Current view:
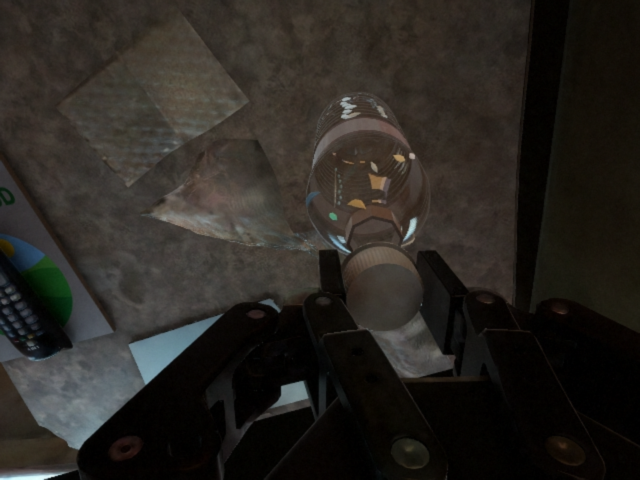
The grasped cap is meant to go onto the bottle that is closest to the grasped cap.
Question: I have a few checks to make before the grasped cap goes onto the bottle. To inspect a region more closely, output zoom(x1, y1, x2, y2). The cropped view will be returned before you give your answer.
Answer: zoom(290, 150, 450, 310)
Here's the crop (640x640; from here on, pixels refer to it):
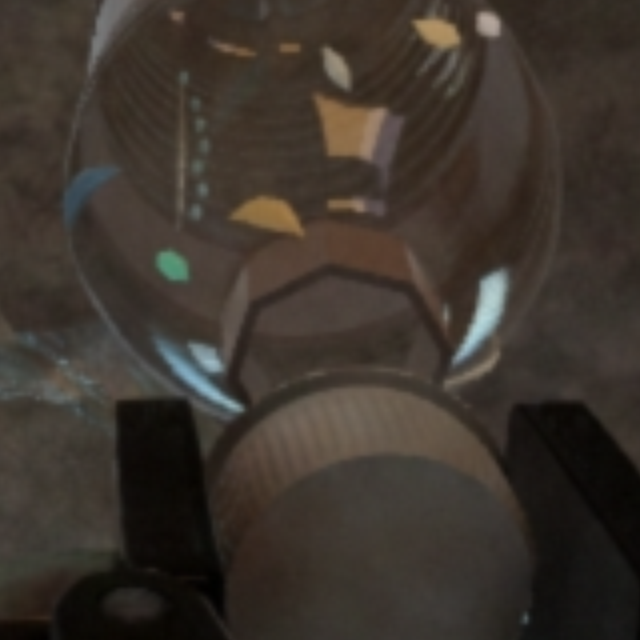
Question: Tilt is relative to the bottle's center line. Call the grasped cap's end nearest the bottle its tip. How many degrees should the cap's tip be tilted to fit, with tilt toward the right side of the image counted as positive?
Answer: 6°
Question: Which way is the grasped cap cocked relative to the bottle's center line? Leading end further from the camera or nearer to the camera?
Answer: Further
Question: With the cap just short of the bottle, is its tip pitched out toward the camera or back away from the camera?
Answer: Back away from the camera
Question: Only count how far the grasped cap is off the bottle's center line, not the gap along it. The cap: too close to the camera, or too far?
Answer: Too far
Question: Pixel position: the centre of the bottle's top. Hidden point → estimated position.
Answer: (339, 366)
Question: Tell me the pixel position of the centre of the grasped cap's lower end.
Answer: (349, 514)
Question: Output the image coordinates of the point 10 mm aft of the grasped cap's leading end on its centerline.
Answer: (368, 563)
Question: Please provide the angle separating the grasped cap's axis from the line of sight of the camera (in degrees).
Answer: 28
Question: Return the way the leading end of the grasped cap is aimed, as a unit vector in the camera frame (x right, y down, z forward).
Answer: [-0.04, -0.36, 0.93]
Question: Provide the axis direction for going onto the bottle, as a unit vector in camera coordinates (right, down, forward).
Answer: [0.03, -0.46, 0.89]
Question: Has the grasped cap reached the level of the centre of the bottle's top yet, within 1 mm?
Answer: No
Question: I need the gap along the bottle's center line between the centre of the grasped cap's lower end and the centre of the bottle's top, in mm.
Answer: 25
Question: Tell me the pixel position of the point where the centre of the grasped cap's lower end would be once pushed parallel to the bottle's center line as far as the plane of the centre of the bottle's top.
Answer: (330, 388)
